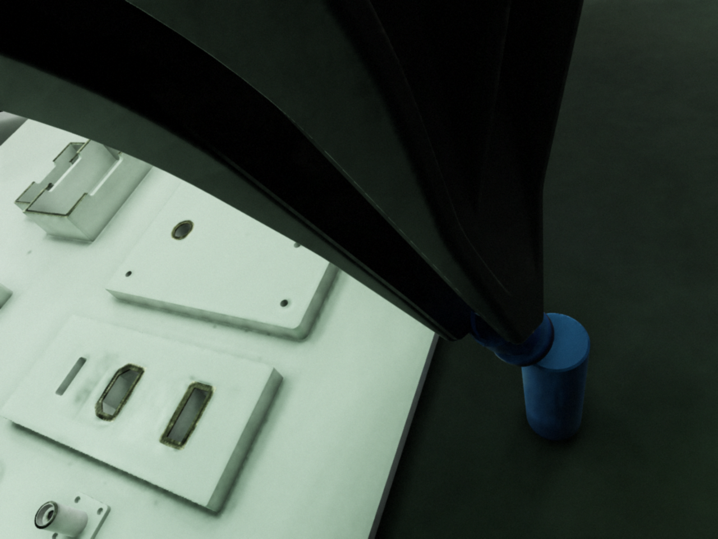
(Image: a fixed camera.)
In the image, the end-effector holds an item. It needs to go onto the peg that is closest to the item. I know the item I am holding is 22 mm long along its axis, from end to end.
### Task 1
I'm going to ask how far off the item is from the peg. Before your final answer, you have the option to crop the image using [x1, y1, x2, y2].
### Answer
[440, 250, 640, 450]
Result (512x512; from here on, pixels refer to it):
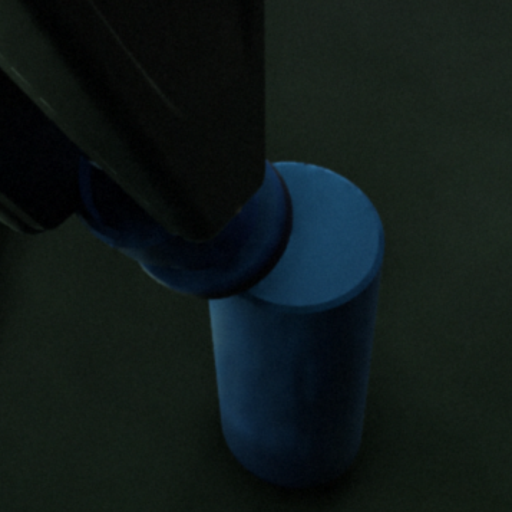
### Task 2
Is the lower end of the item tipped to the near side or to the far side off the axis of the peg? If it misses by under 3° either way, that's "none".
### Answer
Far side
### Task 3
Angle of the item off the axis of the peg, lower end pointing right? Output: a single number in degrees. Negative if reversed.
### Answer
21
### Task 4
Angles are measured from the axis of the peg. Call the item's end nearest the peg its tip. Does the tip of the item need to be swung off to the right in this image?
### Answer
No.
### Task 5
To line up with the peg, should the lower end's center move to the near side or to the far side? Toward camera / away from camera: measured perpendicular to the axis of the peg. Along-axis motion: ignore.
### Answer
Far side
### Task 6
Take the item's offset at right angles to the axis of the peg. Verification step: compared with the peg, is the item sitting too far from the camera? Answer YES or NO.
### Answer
NO
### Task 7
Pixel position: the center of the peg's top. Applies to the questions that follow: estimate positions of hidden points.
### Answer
(291, 232)
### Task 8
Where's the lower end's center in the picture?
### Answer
(214, 222)
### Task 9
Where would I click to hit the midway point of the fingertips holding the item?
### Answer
(143, 212)
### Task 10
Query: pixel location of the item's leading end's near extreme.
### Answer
(222, 300)
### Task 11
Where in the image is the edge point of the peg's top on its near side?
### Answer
(296, 311)
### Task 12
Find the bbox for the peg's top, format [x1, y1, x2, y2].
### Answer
[202, 159, 385, 310]
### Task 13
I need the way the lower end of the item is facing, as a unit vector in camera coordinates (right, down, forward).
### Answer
[0.64, 0.38, 0.67]
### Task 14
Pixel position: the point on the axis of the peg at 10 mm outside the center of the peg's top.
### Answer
(291, 177)
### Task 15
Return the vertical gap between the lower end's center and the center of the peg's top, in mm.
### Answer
7.6
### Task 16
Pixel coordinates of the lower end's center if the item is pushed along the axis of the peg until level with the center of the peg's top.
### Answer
(218, 261)
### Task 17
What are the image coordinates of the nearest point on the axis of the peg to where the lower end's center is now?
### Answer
(291, 191)
